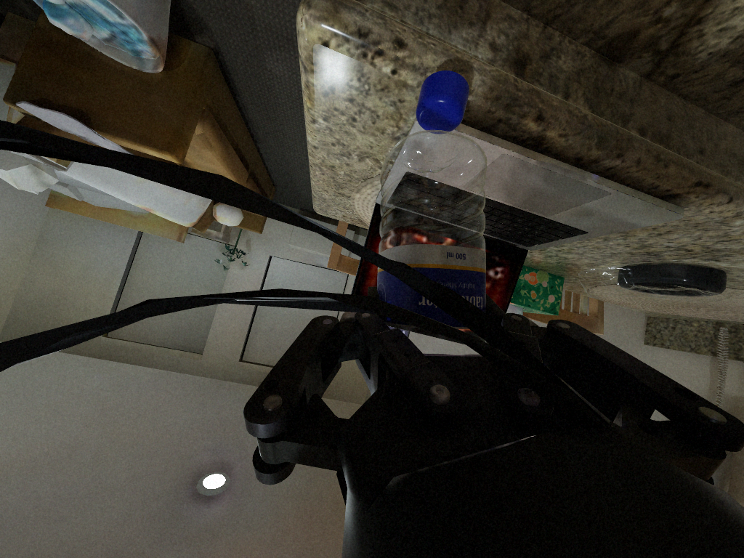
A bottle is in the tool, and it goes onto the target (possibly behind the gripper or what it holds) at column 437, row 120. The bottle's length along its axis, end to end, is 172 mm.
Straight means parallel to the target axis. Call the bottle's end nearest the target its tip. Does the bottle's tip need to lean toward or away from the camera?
It needs to lean away from the camera.
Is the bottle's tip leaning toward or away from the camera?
It's leaning toward the camera.
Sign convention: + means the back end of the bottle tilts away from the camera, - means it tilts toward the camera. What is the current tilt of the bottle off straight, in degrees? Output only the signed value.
+2
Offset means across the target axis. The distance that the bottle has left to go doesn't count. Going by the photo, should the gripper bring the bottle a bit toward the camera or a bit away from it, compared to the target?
A bit toward the camera, 3.0 mm.
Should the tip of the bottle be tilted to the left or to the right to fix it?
The tip should be tilted to the right.
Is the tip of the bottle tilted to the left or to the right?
The tip is tilted to the left.
